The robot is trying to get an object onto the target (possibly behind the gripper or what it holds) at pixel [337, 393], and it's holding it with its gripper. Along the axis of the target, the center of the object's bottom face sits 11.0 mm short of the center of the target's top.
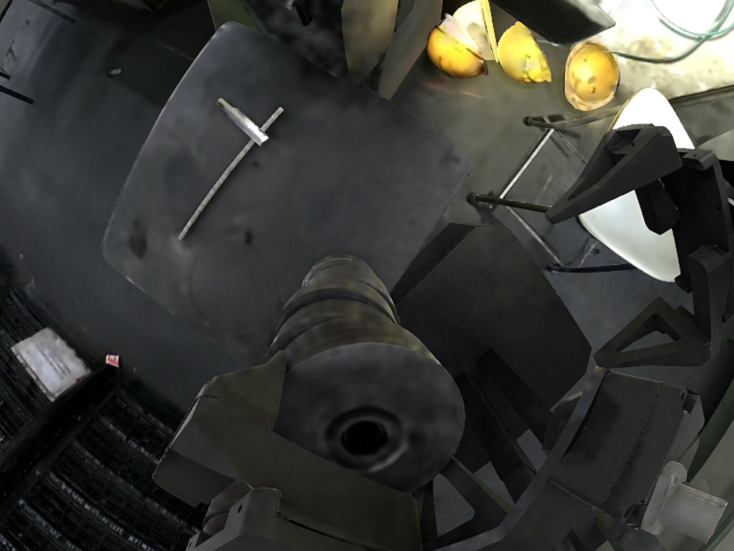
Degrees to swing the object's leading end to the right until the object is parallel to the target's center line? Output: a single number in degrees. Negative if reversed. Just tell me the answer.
6
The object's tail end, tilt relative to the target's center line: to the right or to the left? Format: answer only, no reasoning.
right
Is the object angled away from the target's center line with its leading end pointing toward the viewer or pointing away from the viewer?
away
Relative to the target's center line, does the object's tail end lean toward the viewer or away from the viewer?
toward
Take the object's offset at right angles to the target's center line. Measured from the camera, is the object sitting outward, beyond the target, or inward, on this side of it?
Inward
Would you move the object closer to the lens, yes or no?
No
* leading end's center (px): (355, 398)
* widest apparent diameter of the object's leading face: 170 px
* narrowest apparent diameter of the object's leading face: 145 px
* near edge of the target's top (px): (339, 317)
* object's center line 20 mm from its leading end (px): (359, 417)
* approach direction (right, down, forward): [-0.04, -0.19, 0.98]
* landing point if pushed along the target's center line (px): (355, 388)
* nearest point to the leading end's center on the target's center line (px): (336, 403)
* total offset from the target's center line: 11 mm
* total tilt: 6°
